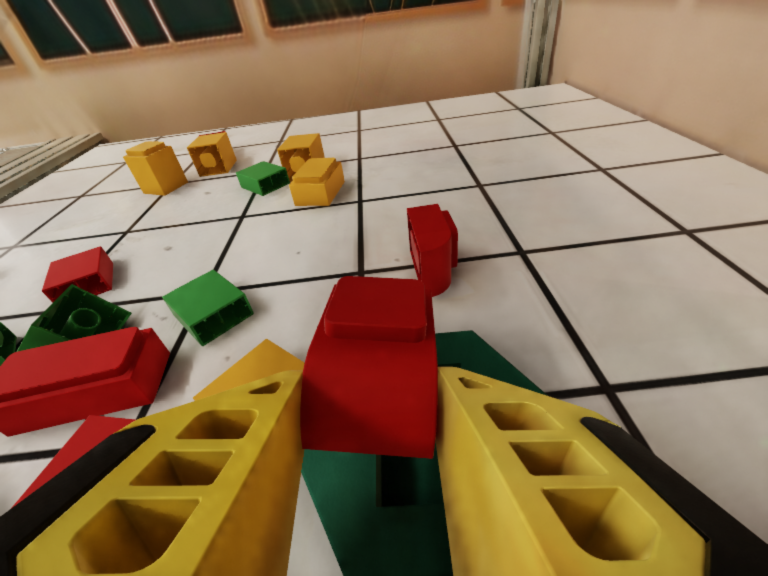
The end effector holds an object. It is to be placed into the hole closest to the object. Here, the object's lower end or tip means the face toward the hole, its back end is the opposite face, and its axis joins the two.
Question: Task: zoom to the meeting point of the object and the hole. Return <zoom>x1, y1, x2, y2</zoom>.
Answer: <zoom>220, 190, 550, 520</zoom>
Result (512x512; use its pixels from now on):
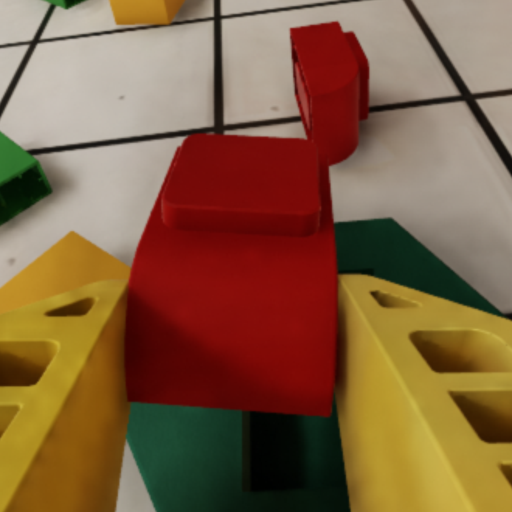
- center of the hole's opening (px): (317, 363)
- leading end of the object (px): (240, 298)
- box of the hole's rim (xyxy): [241, 268, 421, 492]
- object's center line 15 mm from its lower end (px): (241, 234)
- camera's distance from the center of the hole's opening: 13.2 cm
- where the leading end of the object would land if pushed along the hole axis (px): (255, 369)
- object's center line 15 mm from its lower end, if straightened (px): (229, 246)

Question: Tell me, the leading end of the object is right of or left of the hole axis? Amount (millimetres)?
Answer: 13.5 mm left

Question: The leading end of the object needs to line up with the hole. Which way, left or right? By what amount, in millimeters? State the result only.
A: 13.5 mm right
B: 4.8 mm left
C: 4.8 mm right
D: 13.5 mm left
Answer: A

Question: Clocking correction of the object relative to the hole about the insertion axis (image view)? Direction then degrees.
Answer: CCW 4 deg

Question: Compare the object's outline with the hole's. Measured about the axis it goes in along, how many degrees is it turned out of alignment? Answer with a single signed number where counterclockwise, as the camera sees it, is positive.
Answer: -4 degrees

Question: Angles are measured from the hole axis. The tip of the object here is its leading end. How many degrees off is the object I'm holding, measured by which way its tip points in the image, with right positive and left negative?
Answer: -8°

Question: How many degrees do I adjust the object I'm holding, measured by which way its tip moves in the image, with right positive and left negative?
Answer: 8°

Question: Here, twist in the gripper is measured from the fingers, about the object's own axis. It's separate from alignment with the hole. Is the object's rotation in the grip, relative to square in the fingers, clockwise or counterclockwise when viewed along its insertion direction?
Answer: Clockwise

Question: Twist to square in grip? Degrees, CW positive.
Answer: -6°

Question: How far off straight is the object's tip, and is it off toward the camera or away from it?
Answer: 10°, toward the camera

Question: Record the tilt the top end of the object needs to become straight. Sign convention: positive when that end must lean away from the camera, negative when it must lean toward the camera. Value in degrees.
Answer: -10°

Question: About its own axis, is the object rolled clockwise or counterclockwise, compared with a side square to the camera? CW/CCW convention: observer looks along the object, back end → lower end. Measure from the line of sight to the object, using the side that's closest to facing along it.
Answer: clockwise
